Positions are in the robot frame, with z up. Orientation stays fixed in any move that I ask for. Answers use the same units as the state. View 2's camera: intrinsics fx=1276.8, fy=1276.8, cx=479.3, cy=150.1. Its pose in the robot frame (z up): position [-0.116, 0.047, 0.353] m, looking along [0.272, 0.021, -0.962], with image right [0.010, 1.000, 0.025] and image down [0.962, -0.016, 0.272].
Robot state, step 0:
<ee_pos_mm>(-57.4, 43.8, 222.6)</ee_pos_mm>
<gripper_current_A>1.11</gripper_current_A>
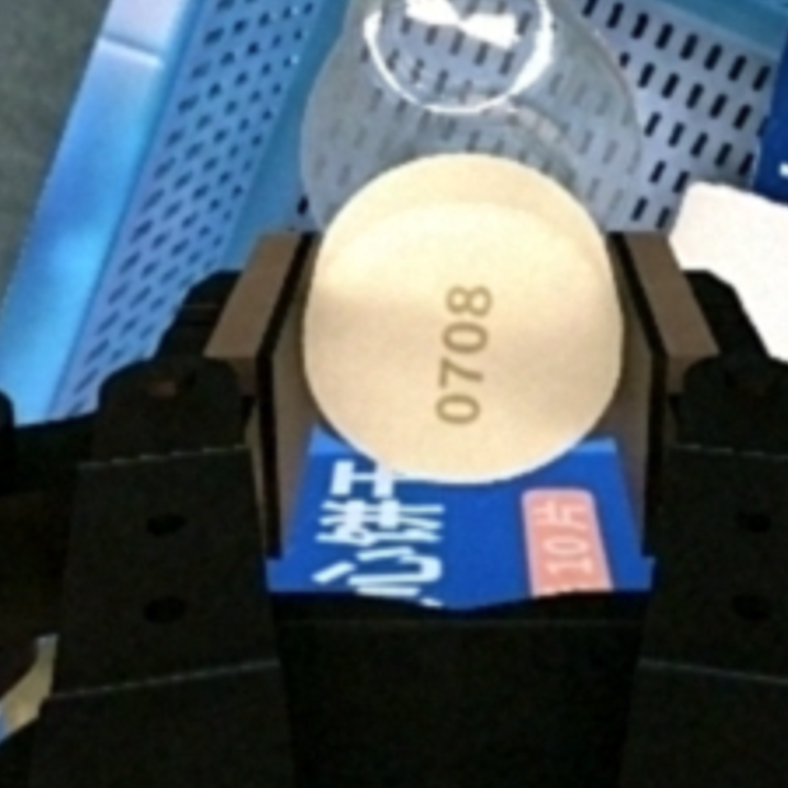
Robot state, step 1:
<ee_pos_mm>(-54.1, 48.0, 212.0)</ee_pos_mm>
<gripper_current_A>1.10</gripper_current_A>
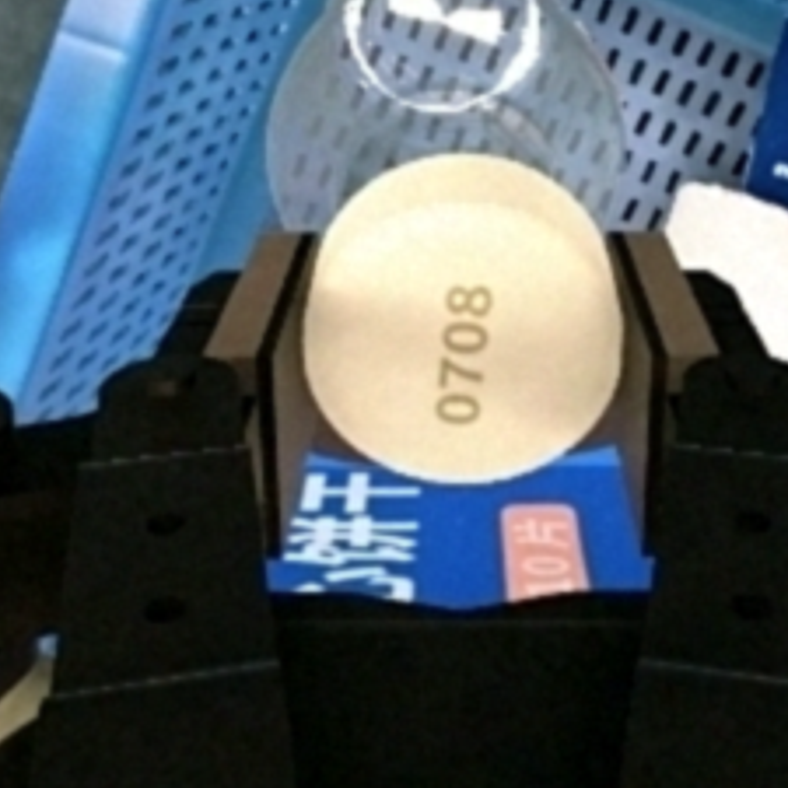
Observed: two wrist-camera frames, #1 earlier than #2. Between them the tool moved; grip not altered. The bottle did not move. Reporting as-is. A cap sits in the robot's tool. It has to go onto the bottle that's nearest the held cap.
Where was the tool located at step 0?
(-57.4, 43.8, 222.6)

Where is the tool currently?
(-54.1, 48.0, 212.0)

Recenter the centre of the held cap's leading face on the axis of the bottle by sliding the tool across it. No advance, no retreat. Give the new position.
(-54.5, 46.2, 212.0)
